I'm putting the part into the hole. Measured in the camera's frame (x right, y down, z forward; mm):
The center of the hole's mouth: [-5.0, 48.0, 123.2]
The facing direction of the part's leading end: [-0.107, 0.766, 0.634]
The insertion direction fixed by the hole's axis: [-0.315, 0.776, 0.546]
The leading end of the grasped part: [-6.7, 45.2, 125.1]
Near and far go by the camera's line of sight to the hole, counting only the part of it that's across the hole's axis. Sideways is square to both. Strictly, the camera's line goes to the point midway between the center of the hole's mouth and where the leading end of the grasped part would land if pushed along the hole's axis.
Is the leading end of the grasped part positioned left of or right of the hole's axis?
left
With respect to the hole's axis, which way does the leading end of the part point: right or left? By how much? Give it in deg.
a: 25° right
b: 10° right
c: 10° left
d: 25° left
b
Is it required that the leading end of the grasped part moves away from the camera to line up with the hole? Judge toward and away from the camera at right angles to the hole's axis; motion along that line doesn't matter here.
no
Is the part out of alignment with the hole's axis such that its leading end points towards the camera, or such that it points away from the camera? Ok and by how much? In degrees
9° away
